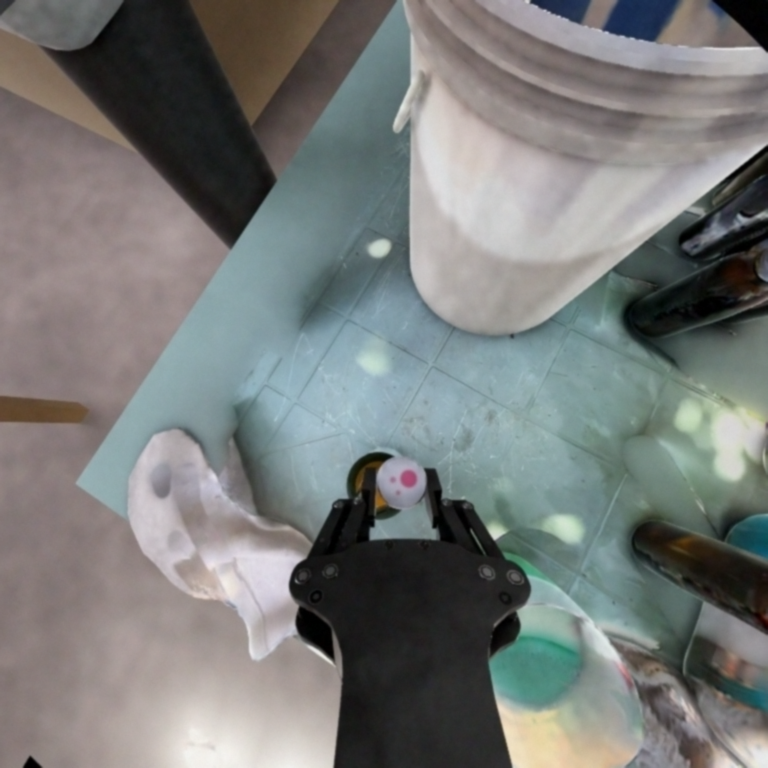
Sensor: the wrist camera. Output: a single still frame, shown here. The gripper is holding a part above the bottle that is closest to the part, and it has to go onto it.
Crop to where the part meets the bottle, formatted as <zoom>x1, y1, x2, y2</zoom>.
<zoom>310, 390, 470, 550</zoom>
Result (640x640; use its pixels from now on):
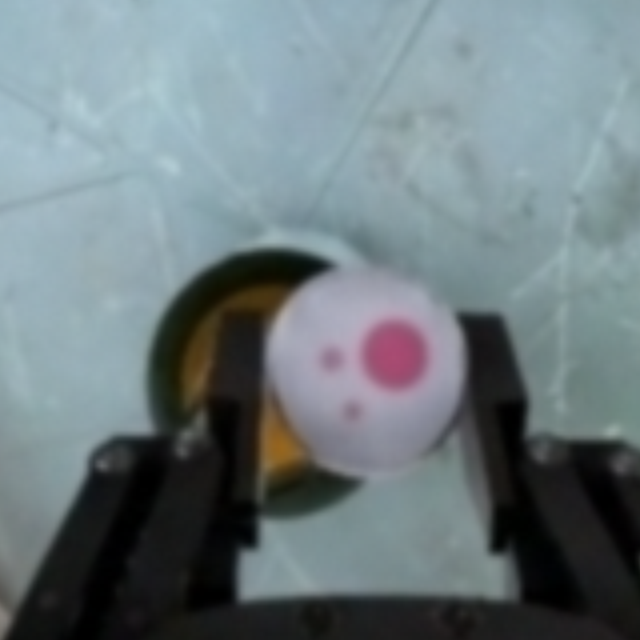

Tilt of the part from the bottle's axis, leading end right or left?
left

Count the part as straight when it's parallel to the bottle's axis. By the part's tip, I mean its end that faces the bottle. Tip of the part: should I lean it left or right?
Right.

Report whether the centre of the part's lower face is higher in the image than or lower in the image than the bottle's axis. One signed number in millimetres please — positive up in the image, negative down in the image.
11.2

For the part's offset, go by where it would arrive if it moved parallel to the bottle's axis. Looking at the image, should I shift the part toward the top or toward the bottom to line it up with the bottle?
Shift it toward the bottom of the image.

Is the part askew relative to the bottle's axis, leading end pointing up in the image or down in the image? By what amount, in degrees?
down, 6°

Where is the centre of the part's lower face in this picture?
(359, 362)

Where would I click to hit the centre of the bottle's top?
(257, 427)

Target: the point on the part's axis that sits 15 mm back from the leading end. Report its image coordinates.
(366, 368)

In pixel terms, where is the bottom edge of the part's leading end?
(361, 462)

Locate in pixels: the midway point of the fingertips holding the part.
(359, 357)

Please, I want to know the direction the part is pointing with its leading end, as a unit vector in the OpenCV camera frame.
[-0.01, 0.27, 0.96]

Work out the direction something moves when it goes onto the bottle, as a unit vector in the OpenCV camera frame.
[0.06, 0.16, 0.99]

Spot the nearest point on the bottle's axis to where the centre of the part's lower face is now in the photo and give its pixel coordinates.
(254, 436)

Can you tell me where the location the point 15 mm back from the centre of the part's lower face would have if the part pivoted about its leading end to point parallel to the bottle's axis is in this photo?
(359, 380)

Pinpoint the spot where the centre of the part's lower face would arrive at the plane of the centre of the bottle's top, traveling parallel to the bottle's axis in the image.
(359, 355)

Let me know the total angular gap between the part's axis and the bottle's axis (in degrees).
8°
